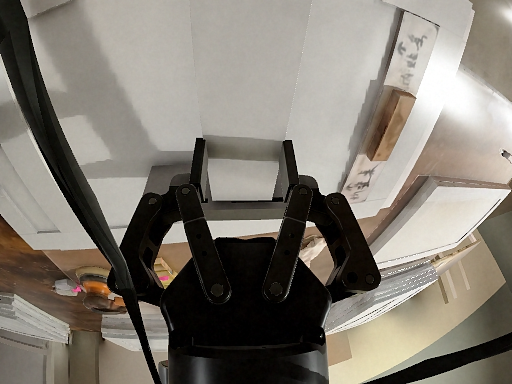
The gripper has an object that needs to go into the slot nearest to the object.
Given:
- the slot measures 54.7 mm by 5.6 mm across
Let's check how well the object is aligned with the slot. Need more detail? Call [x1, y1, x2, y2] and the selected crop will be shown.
[120, 0, 390, 270]
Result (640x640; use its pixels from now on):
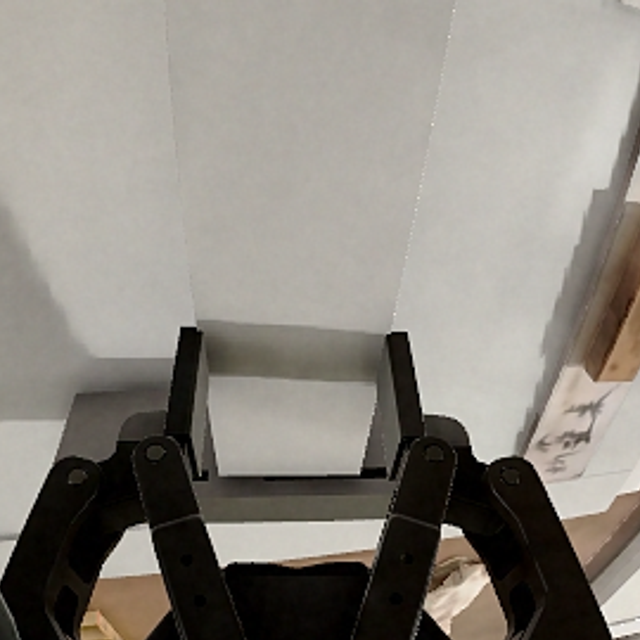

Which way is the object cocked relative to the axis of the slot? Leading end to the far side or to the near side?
Far side

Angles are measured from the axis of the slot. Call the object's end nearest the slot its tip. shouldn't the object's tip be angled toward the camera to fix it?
yes

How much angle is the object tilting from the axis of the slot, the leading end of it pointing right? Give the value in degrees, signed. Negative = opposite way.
-0.6

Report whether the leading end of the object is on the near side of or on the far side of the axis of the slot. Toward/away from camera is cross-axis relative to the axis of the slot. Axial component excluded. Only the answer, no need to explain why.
Near side

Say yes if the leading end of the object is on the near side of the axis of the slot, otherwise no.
Yes

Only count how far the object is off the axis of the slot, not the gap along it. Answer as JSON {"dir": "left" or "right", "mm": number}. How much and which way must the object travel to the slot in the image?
{"dir": "right", "mm": 17.3}

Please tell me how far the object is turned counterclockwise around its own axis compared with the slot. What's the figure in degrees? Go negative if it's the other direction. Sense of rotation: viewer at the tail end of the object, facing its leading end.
-1.1
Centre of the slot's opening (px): [333, 473]
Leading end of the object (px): [289, 469]
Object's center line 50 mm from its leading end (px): [292, 384]
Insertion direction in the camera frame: [-0.06, 0.68, 0.73]
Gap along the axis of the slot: 4.0 mm
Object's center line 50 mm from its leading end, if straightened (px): [292, 367]
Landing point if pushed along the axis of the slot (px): [289, 476]
